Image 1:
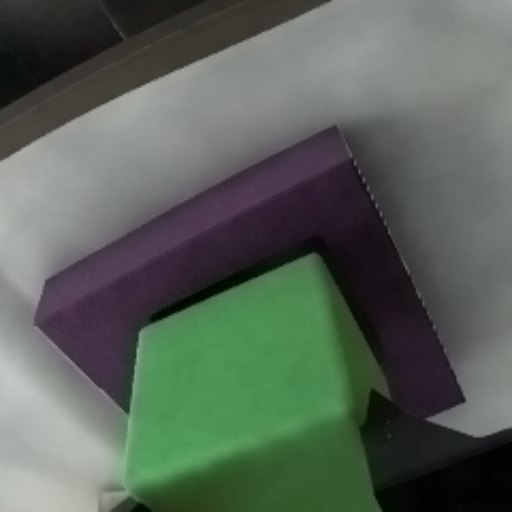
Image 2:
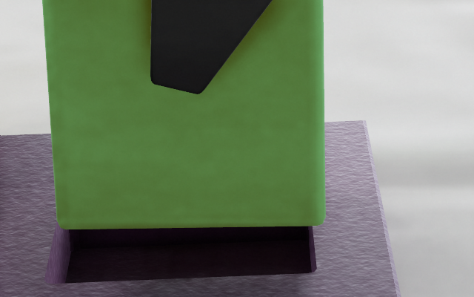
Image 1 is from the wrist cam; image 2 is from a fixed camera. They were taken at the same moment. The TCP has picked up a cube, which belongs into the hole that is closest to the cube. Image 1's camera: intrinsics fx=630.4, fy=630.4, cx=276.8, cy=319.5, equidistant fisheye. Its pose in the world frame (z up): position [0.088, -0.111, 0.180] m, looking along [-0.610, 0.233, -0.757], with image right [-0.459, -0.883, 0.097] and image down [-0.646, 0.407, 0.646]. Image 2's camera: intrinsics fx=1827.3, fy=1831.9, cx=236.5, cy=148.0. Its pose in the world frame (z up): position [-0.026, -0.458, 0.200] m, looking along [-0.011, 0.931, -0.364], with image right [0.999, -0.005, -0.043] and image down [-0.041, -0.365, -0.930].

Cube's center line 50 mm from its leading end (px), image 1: [281, 483]
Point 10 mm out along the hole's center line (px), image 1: [278, 359]
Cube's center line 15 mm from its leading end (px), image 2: [195, 121]
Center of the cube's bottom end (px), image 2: [197, 181]
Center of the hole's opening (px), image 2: [183, 223]
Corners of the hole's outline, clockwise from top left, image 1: [147, 317], [319, 232], [391, 358], [241, 422]
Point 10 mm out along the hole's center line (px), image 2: [181, 184]

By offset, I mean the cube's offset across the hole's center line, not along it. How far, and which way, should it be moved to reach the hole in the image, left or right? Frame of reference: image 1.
2.9 mm right

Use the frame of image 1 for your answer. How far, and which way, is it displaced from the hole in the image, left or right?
2.9 mm left
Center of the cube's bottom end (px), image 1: [268, 354]
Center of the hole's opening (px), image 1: [275, 339]
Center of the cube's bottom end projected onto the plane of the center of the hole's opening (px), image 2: [199, 219]
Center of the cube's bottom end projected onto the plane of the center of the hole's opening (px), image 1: [266, 333]
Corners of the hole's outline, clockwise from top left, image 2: [65, 179], [306, 169], [317, 272], [43, 284]

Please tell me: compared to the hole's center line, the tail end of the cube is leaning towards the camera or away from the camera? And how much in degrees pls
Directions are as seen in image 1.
Towards, 0.5°

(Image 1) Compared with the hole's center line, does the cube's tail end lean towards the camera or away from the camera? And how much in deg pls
Towards, 0.5°

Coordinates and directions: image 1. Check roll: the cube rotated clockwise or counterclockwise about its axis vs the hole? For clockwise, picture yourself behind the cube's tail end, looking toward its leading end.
Clockwise

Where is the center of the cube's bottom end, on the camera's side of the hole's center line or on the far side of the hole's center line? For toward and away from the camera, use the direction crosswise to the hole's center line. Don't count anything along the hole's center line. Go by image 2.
Far side

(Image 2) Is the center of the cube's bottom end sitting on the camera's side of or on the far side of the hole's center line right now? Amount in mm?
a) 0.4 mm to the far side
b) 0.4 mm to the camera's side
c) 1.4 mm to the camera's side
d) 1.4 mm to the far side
d
